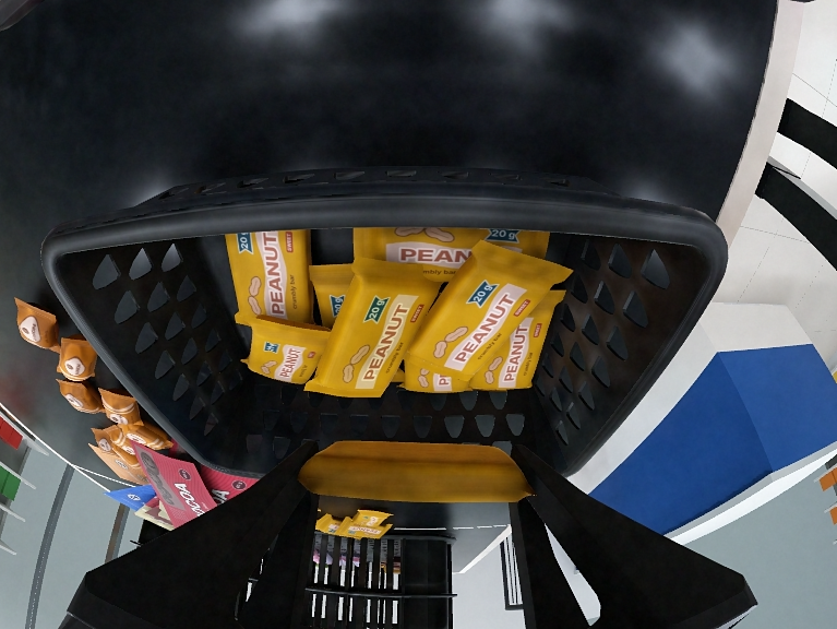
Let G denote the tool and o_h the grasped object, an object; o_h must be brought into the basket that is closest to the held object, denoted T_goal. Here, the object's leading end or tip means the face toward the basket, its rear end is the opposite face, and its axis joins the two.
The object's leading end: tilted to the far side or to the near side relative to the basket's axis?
near side
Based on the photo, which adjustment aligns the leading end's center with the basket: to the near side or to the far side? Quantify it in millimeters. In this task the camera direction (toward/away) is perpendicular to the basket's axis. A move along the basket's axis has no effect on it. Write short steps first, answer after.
Leading end at (416, 449), basket at (362, 418)
Gap along the axis ≈ 15.7 mm
Pushed straight in, it lands at (416, 402)
Its miss has a component of 18.9 px to the near side
Scale that way ≈ 1.58 px/mm
Offset = 18.9 / 1.58 = 12.0 mm
Answer: far side, 12.0 mm
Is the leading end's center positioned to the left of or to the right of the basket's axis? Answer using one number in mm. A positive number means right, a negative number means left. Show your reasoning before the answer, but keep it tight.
Leading end at (416, 449), basket at (362, 418)
Gap along the axis ≈ 15.7 mm
Pushed straight in, it lands at (416, 402)
Its miss has a component of 52.6 px right
Scale that way ≈ 3.17 px/mm
Offset = 52.6 / 3.17 = 16.6 mm
Answer: 16.6
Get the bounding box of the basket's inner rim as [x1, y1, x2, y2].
[42, 250, 724, 479]
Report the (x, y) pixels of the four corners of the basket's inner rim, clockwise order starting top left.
(42, 257), (724, 250), (562, 479), (212, 469)
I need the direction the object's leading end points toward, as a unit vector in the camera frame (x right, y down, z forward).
[0.03, -0.98, 0.19]
